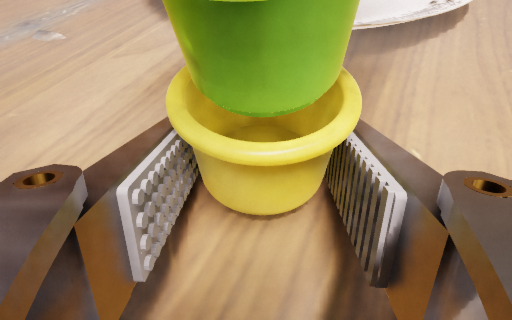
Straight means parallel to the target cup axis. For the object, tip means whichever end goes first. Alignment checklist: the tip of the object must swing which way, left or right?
left
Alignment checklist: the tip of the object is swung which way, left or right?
right
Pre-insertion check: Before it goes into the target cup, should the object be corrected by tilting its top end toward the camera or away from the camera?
Its top end should be tilted 7.5° away from the camera.
